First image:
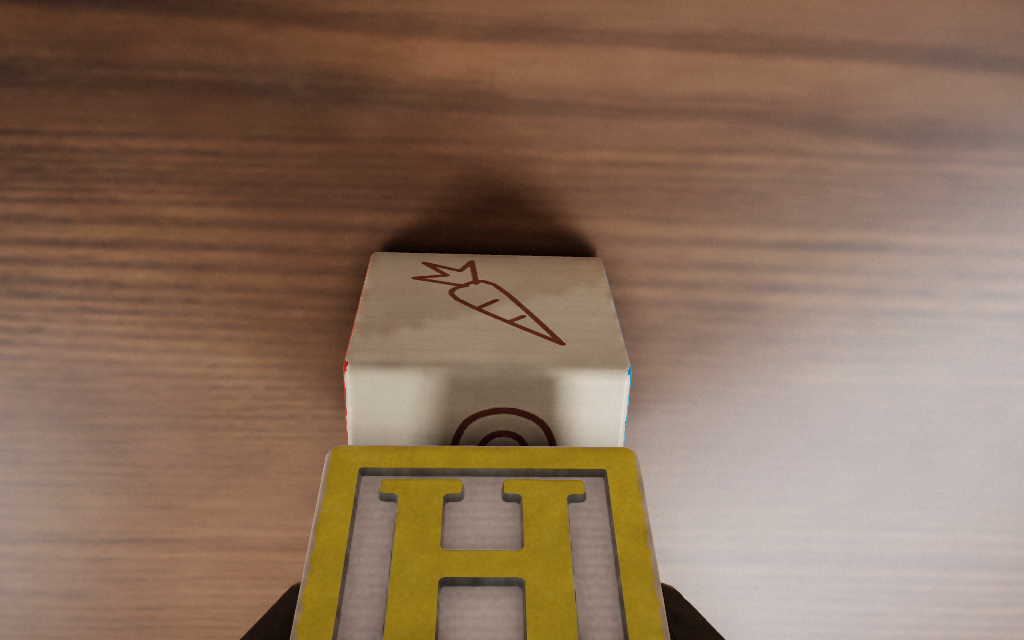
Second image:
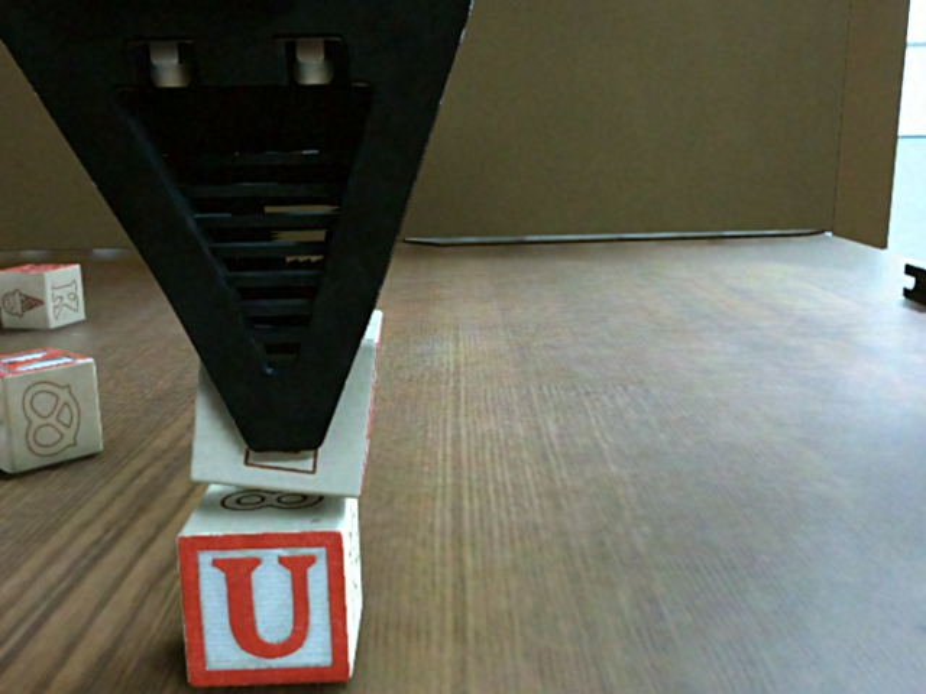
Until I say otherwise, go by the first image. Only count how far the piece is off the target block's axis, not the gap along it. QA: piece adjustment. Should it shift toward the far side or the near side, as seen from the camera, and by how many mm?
Near side, 2.9 mm
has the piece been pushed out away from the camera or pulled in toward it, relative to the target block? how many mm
pushed out away from the camera, 2.9 mm
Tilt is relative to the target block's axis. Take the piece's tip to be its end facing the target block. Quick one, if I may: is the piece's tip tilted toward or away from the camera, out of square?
Toward
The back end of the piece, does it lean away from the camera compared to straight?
Yes
